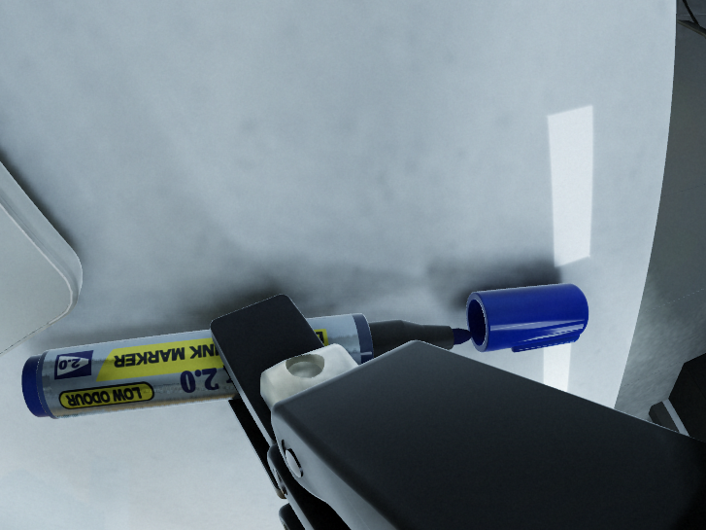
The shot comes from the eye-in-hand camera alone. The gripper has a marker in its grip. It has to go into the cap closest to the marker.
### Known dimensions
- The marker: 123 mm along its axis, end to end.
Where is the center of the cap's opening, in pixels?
(476, 322)

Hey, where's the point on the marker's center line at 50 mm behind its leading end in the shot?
(293, 355)

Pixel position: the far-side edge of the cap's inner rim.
(468, 323)

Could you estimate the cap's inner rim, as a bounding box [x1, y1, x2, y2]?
[468, 299, 485, 345]

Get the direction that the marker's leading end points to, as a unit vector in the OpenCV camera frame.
[0.95, -0.11, 0.29]

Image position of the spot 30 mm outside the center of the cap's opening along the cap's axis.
(374, 336)

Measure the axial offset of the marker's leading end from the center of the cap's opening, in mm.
2.7 mm

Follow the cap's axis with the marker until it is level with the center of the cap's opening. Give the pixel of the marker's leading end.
(480, 333)

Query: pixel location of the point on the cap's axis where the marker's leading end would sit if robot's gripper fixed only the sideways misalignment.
(468, 323)

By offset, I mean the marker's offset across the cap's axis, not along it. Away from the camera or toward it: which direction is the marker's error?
Toward the camera.

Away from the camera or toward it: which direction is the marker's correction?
Away from the camera.

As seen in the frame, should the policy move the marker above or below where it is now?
Above

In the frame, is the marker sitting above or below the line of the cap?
Below

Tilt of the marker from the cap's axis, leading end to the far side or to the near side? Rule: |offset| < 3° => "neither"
Far side

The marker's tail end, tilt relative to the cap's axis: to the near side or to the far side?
Near side

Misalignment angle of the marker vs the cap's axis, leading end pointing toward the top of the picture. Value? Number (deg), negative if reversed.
-1
